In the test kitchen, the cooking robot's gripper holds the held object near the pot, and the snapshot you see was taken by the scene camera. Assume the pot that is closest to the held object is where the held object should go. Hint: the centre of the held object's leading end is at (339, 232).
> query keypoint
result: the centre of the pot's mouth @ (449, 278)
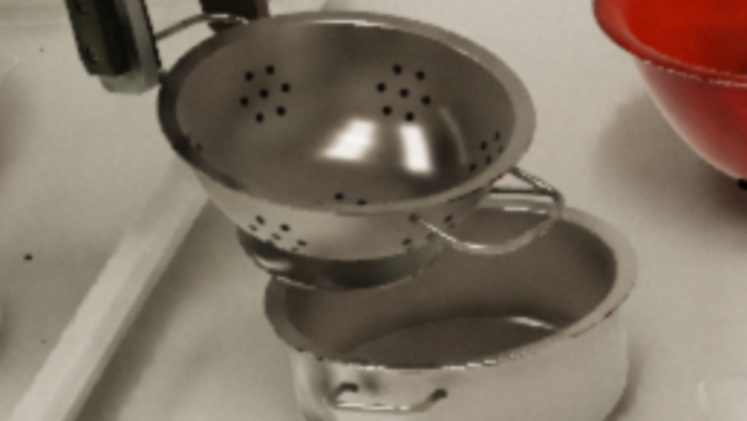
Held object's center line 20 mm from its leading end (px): (343, 170)
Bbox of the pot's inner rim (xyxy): [282, 204, 619, 360]
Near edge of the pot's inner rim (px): (462, 358)
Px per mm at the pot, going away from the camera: 1.7
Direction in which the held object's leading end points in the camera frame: [-0.04, 0.79, 0.61]
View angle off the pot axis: 64°
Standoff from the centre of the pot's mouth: 7.4 mm
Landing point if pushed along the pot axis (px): (343, 256)
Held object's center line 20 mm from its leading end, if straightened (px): (330, 165)
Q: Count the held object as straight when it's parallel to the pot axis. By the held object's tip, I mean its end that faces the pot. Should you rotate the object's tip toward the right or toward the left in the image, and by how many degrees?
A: Toward the right, 9°
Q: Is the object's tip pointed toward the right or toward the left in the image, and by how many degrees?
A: Toward the left, 9°
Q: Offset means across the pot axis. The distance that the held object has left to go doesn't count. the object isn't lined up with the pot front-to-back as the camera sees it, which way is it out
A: back, away from the camera
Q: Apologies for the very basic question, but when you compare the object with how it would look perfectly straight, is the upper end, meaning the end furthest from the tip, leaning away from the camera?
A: No
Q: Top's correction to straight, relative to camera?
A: 10° away from the camera.
